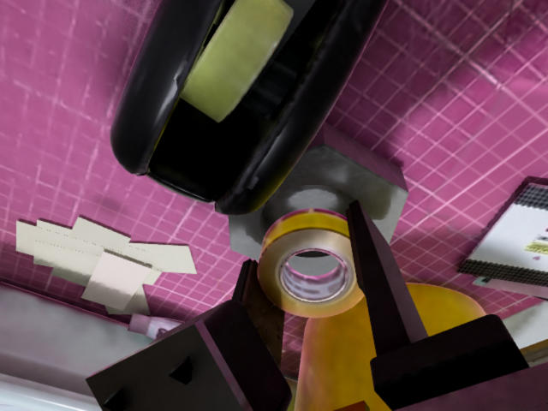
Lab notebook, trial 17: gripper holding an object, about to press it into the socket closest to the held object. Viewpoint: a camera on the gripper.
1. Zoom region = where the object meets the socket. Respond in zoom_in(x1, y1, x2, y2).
zoom_in(190, 130, 400, 340)
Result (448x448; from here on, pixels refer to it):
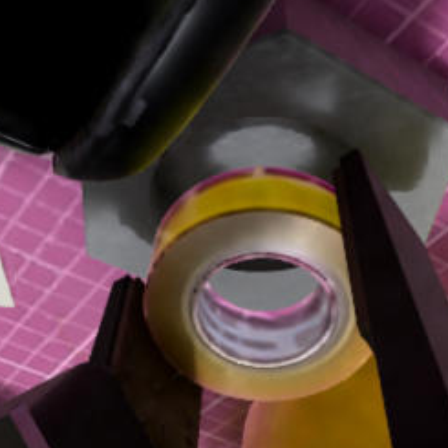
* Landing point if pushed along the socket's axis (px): [261, 213]

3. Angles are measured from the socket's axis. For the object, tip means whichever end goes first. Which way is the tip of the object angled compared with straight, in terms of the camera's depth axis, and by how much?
Away from the camera, 15°

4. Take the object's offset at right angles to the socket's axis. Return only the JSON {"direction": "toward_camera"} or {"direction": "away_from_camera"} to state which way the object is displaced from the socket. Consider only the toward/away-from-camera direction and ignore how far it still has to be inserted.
{"direction": "away_from_camera"}

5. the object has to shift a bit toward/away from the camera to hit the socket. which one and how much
toward, 3.6 mm

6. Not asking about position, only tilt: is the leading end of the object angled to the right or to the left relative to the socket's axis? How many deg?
Right, 1°
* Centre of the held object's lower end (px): [263, 262]
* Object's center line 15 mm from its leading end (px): [263, 310]
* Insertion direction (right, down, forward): [0.05, -0.69, 0.72]
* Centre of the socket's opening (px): [259, 201]
